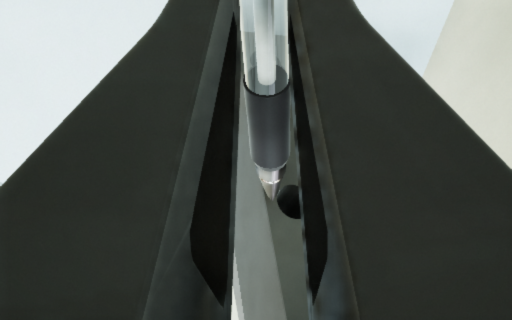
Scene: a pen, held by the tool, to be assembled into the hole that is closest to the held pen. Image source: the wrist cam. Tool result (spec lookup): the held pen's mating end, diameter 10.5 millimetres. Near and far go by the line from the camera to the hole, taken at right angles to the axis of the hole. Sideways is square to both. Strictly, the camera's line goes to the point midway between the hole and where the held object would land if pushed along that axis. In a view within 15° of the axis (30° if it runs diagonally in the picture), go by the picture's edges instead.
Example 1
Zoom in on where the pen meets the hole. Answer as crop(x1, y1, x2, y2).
crop(170, 80, 360, 270)
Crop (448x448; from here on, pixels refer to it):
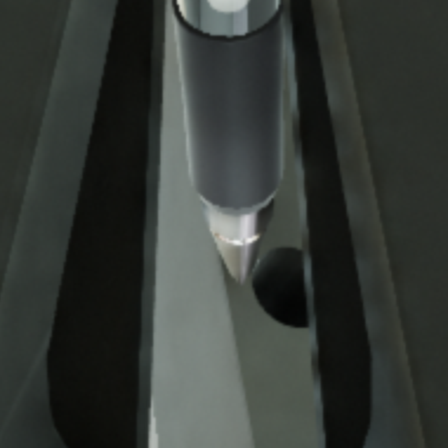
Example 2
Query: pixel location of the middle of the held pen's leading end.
(241, 282)
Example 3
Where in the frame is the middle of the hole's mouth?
(293, 286)
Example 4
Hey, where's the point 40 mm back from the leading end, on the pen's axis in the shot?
(232, 85)
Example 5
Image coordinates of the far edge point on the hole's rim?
(316, 258)
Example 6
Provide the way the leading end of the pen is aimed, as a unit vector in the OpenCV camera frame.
[0.05, 0.56, 0.82]
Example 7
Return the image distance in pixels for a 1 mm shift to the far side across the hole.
6.3
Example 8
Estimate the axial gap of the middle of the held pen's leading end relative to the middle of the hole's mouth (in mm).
1.4 mm
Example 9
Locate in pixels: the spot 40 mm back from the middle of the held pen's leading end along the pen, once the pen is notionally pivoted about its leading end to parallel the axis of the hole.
(373, 117)
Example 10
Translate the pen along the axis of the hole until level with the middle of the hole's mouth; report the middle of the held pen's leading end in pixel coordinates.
(237, 286)
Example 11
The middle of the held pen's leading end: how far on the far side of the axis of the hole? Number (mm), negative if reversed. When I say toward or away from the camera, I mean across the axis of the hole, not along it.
-5.7
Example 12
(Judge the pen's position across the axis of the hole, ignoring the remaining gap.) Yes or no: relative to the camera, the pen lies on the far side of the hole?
No
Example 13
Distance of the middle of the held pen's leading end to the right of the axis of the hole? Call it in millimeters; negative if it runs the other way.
-5.6
